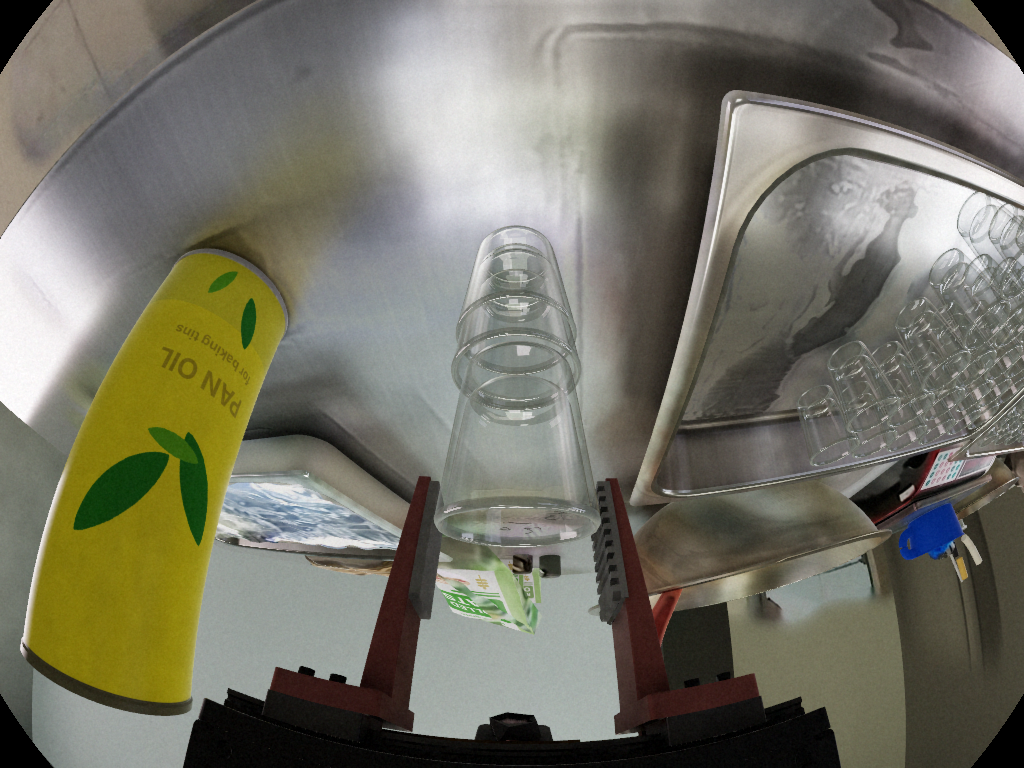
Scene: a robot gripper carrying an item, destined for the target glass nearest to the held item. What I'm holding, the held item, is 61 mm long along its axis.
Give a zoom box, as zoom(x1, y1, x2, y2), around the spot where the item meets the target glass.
zoom(330, 170, 720, 560)
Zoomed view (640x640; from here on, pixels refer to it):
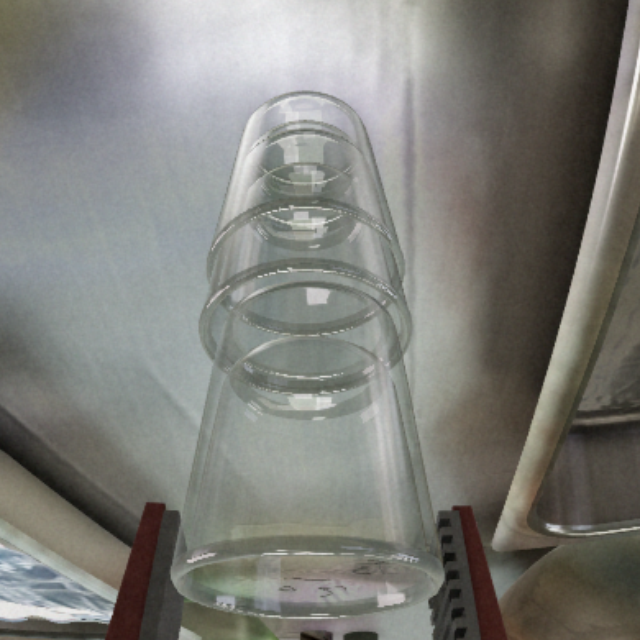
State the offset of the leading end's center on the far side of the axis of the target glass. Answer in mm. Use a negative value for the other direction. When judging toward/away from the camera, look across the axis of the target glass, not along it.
-6.9
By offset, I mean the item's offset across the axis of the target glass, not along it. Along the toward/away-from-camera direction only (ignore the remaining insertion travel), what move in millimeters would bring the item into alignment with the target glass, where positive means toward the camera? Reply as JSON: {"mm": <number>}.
{"mm": -6.9}
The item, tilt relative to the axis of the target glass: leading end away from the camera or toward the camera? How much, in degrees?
Toward, 1.1 degrees
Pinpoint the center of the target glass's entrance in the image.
[305, 340]
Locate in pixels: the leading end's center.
[308, 333]
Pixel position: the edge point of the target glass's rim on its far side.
[305, 393]
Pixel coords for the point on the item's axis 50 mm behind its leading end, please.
[308, 542]
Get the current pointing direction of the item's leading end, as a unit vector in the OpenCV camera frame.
[0.01, -0.82, 0.57]
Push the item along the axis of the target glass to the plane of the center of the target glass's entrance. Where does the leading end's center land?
[308, 322]
